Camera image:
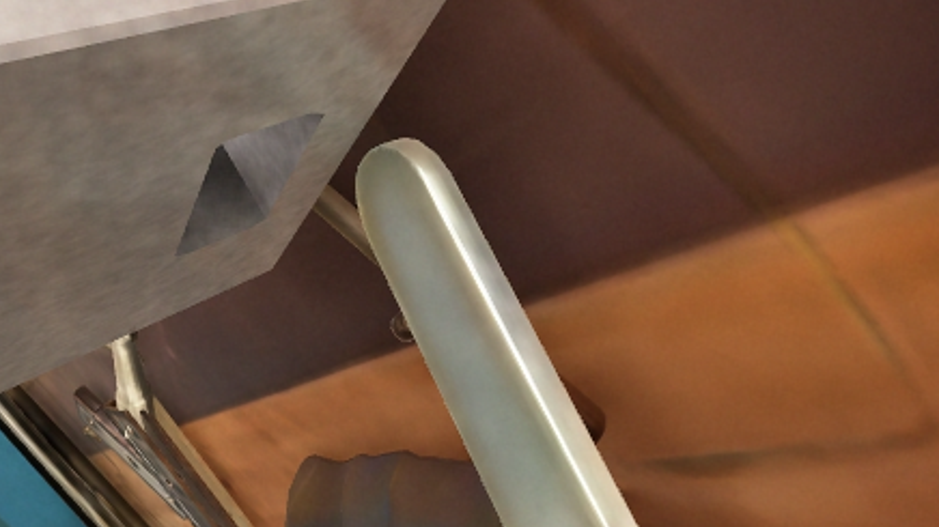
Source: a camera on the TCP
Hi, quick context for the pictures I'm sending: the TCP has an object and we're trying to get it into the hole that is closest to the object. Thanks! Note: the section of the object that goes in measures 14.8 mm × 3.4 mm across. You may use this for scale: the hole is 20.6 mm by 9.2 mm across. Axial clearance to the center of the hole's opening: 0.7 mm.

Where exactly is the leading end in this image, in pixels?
[377, 149]
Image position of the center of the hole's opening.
[244, 189]
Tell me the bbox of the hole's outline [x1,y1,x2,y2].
[173, 107, 328, 259]
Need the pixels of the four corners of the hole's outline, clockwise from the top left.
[217, 142], [328, 107], [264, 222], [173, 259]
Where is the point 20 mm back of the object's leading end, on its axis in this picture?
[474, 341]
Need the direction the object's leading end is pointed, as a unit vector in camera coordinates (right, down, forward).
[-0.46, -0.87, 0.18]
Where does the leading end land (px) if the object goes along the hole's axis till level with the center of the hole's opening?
[374, 143]
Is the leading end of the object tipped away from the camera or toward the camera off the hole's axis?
Toward
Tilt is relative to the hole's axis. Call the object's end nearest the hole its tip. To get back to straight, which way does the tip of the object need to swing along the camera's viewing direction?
Away from the camera
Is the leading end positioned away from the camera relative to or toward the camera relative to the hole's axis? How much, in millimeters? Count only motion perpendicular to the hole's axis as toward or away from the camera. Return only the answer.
7.2 mm away
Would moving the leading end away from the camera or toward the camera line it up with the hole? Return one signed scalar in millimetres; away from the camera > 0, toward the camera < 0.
-7.2
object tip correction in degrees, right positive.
-5.5
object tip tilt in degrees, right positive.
5.5
